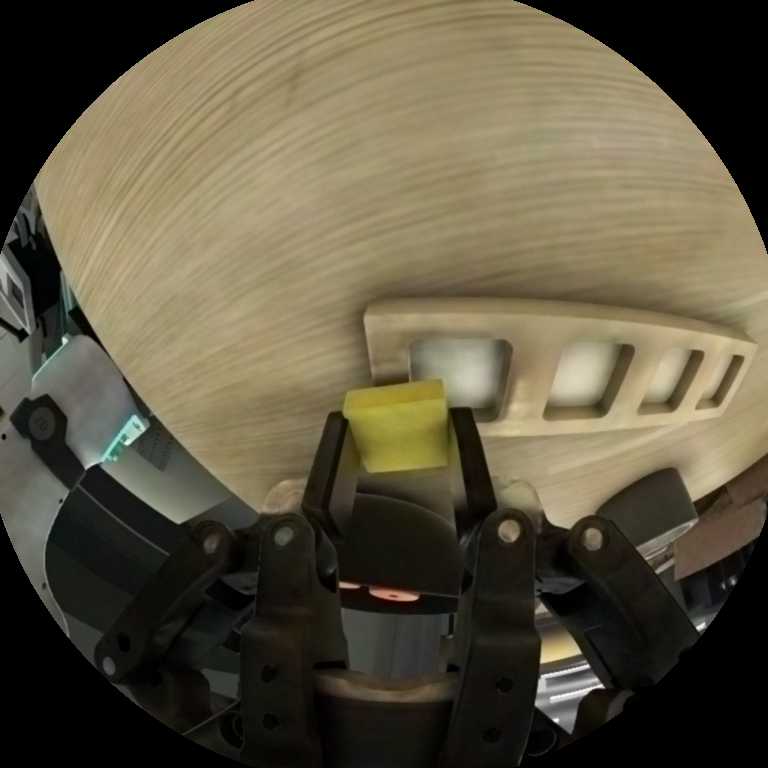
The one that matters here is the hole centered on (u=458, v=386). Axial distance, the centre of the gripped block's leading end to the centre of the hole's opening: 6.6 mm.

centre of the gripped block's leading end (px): (401, 419)
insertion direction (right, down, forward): [0.12, -0.62, 0.77]
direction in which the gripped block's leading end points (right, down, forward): [0.05, -0.60, 0.80]
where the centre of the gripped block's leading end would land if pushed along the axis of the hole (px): (403, 406)
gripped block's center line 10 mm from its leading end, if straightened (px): (399, 441)

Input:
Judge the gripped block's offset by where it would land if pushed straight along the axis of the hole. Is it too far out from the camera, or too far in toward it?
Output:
Too far out from the camera, 9 mm.

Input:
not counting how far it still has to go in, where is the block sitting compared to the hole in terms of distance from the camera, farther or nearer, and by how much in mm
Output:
farther, 9 mm

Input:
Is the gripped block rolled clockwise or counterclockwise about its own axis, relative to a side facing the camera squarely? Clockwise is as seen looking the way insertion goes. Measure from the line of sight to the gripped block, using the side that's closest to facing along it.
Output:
counterclockwise

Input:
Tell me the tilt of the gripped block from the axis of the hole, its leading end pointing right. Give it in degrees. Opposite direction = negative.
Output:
-4

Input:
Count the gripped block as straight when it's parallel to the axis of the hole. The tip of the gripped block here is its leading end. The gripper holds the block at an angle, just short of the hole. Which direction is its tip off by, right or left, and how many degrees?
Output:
Left, 4 degrees

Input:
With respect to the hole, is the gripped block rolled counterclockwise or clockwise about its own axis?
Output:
counterclockwise

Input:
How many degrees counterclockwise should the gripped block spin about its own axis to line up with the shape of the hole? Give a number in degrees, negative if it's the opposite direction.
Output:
-6

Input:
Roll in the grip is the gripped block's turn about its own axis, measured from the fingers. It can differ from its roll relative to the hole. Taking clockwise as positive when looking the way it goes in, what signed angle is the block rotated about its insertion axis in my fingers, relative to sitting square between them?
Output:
-6°

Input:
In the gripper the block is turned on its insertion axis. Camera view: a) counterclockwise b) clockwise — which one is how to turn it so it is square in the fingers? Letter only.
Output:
b
